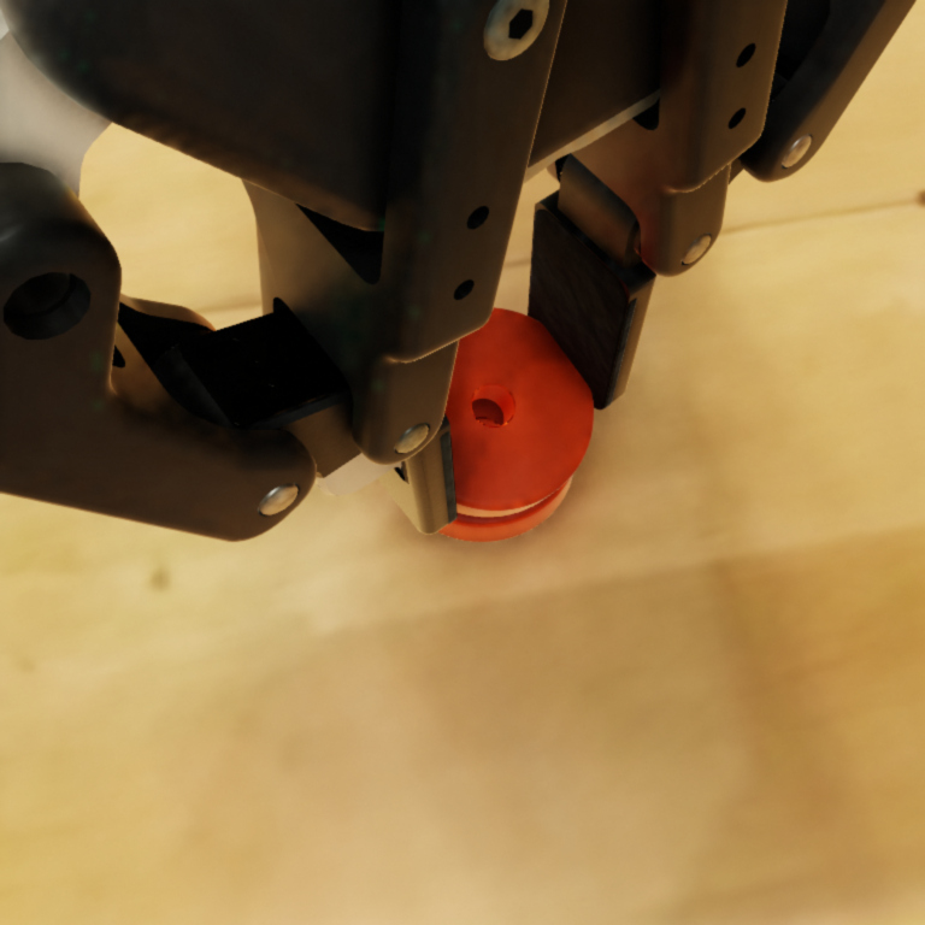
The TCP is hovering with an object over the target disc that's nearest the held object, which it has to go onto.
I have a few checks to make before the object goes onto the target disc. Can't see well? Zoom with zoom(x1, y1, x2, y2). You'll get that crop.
zoom(290, 250, 650, 610)
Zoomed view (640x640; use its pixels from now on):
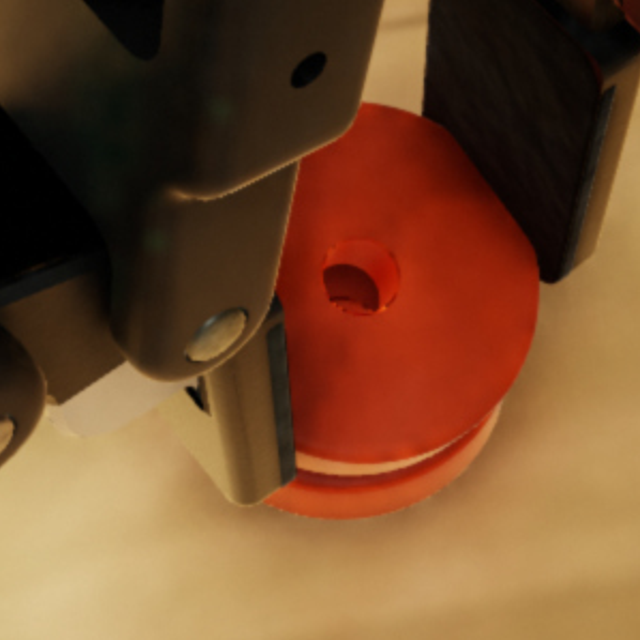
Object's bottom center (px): [343, 299]
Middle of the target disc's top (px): [340, 329]
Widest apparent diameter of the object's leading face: 357 px
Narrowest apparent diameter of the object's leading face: 337 px
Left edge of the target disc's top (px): [166, 325]
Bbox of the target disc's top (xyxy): [167, 183, 514, 489]
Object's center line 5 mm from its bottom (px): [352, 287]
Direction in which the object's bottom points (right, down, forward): [-0.16, 0.21, 0.97]
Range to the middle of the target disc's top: 17.2 cm
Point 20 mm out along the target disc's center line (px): [342, 231]
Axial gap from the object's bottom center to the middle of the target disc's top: 6 mm
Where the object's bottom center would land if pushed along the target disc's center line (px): [343, 328]
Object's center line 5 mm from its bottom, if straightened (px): [344, 275]
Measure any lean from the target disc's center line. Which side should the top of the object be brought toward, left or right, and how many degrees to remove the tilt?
Left, 10°
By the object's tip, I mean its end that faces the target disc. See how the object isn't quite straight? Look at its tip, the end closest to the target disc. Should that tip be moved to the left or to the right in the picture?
Right
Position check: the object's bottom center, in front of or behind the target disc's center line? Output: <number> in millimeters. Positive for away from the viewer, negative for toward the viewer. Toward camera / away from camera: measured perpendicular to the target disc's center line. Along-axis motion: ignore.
0
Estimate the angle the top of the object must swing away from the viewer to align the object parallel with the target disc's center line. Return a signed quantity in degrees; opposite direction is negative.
14
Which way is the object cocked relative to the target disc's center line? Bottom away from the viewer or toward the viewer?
Away
